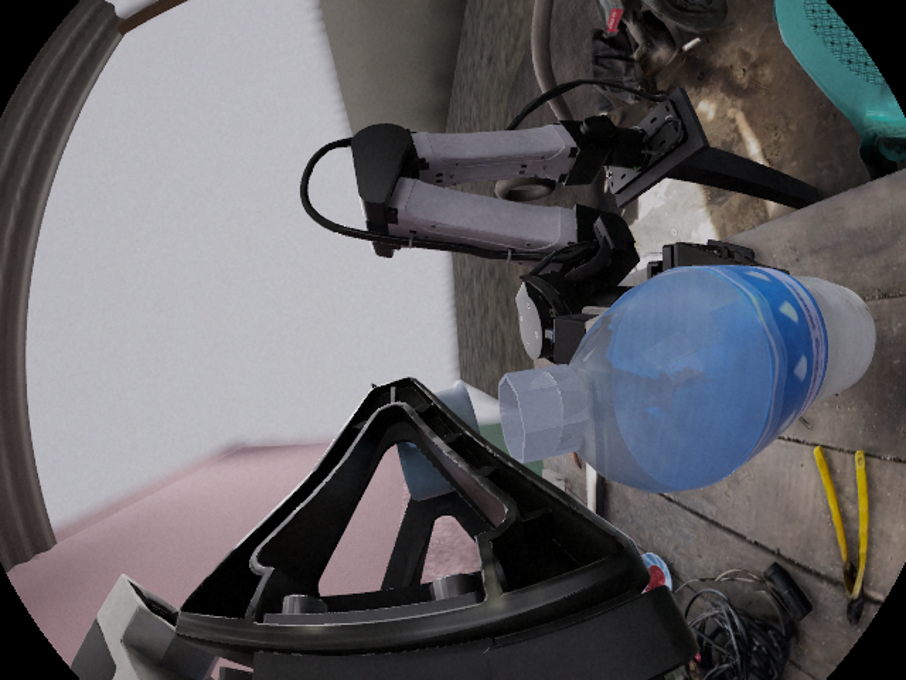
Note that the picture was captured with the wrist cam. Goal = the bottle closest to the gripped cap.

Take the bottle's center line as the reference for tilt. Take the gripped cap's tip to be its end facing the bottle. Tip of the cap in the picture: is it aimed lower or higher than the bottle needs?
higher
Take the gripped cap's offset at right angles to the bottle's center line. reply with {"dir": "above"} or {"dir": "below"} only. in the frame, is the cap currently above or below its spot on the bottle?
{"dir": "below"}
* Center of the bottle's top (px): [509, 420]
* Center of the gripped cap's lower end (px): [472, 433]
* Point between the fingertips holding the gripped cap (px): [417, 434]
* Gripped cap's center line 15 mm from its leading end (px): [422, 444]
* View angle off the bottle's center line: 76°
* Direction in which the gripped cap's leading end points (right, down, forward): [0.97, -0.20, 0.12]
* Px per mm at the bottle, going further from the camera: 0.8
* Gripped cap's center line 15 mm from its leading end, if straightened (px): [422, 440]
